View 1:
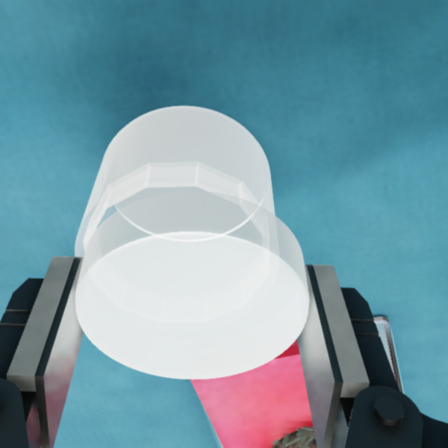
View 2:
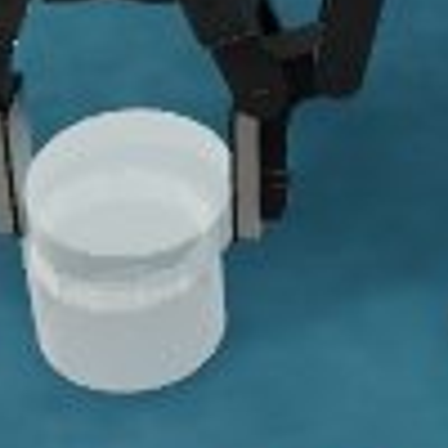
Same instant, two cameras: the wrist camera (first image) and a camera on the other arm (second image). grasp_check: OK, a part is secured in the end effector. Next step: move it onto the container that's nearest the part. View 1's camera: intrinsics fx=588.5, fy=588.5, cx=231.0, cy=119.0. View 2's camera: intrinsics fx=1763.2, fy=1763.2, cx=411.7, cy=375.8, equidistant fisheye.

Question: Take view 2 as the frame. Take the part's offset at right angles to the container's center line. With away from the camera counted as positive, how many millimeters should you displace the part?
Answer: 1.1 mm
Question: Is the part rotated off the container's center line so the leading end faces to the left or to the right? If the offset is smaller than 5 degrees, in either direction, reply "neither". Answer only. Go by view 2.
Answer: neither
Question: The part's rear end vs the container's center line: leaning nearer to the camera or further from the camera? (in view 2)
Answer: Nearer
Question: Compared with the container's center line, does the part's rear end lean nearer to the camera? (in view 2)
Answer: Yes
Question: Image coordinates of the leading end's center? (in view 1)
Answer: (194, 272)
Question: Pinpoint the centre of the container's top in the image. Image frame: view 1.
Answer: (178, 258)
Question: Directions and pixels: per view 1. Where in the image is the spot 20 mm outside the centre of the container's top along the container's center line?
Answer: (171, 319)
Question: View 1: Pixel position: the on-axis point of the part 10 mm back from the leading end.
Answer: (193, 306)
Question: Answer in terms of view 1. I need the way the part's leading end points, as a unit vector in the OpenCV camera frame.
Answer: [-0.02, -0.57, 0.82]
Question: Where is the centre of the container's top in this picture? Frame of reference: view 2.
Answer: (119, 227)
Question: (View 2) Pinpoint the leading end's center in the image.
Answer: (134, 213)
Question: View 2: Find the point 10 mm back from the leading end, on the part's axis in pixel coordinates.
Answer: (130, 185)
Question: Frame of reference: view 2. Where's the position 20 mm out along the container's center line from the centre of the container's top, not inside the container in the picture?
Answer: (111, 166)
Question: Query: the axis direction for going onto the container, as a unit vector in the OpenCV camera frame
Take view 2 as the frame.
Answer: [-0.01, 0.71, 0.70]
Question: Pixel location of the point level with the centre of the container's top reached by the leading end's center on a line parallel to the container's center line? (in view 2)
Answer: (135, 228)
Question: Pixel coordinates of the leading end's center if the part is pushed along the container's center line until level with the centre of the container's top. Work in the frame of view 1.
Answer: (195, 259)
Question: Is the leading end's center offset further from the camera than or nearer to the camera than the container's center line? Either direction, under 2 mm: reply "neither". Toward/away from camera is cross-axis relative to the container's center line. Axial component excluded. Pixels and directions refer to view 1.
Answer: neither
